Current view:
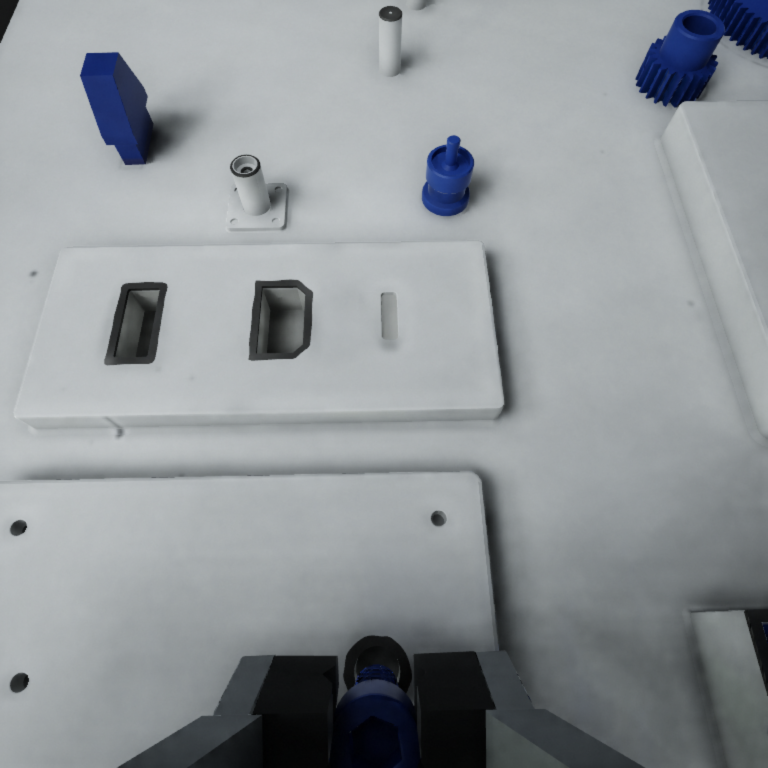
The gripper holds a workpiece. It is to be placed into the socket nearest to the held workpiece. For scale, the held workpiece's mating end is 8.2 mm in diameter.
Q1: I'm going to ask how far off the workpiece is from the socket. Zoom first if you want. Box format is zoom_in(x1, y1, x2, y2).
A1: zoom_in(290, 608, 450, 768)
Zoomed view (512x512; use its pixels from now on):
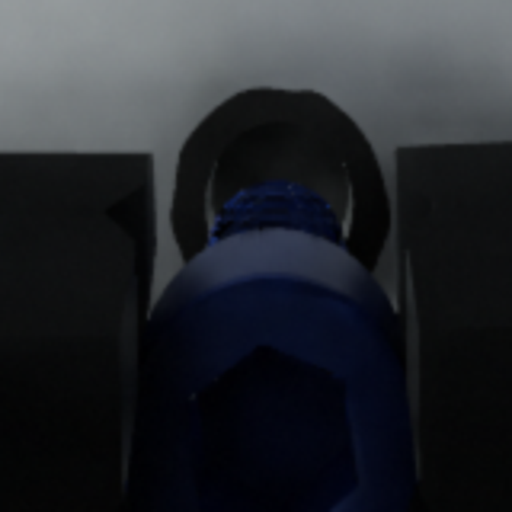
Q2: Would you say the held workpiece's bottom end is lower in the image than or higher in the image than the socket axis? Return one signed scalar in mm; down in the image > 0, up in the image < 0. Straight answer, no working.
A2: 2.5
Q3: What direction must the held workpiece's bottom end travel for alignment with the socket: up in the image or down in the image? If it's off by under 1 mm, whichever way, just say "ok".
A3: Up
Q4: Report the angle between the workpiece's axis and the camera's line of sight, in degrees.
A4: 14
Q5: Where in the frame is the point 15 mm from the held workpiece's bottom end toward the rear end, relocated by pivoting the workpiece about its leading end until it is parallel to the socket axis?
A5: (273, 287)
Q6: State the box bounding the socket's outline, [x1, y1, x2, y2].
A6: [205, 122, 353, 289]
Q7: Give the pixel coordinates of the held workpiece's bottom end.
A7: (276, 255)
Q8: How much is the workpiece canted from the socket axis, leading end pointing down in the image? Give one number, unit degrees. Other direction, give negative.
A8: -9
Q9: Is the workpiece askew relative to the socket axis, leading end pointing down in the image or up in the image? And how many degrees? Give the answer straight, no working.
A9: 9° up
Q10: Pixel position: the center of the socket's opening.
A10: (279, 204)
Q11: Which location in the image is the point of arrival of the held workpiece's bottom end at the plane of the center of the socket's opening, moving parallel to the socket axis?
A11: (276, 251)
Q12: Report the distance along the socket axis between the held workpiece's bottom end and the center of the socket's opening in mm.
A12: Hard to tell when looking along the axis: roughly 0 to 11 mm. A side view would settle it.
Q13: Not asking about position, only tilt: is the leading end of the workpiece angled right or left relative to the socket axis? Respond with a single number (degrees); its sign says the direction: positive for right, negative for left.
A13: 0
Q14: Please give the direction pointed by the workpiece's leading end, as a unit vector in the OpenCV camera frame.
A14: [-0.01, 0.27, 0.96]
